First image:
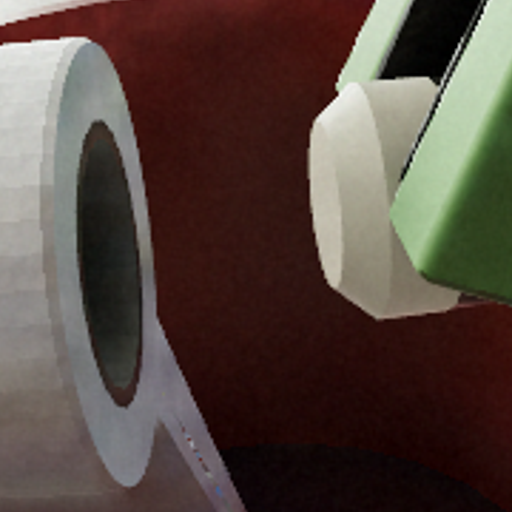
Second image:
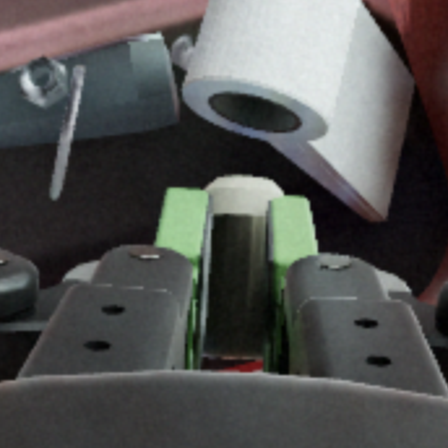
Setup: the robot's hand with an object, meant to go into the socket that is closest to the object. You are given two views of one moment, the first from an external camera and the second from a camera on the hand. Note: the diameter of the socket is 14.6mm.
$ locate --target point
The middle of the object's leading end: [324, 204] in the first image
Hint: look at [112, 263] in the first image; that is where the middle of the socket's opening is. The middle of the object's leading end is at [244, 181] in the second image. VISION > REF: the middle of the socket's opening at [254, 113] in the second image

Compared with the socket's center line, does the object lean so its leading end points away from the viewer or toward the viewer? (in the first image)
toward
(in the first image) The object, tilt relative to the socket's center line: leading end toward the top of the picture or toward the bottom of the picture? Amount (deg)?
1° down
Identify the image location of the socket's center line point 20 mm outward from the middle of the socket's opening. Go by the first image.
[445, 235]
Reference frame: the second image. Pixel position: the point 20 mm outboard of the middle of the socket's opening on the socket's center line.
[224, 220]
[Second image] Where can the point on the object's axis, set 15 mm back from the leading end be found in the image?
[239, 270]
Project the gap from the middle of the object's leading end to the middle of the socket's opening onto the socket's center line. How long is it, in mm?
13.1 mm
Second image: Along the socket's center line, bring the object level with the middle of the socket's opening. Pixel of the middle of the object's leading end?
[263, 111]
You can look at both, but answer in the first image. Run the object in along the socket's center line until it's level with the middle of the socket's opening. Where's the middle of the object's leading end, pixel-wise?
[110, 222]
